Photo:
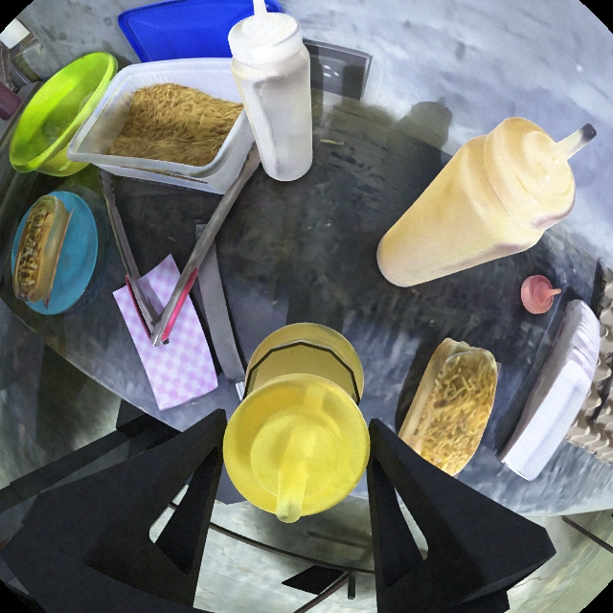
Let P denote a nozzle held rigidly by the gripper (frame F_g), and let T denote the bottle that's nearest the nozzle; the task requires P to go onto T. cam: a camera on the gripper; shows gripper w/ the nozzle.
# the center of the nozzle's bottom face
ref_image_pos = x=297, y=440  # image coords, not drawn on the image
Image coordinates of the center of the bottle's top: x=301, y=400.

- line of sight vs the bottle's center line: 16 degrees
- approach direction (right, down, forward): [0.03, 0.06, 1.00]
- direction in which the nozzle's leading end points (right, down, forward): [0.00, 0.13, 0.99]
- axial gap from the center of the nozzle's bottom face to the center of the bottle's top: 1.0 cm
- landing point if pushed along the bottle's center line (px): x=298, y=432
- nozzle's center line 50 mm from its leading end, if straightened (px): x=284, y=517
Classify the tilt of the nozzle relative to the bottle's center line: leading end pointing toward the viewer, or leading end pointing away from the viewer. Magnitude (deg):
away, 4 degrees
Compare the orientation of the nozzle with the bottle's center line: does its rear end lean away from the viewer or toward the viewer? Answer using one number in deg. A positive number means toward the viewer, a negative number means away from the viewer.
4
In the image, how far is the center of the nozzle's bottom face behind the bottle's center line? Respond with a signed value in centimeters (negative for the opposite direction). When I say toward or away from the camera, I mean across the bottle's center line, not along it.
1.5
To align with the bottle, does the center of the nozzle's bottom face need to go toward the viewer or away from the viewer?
toward
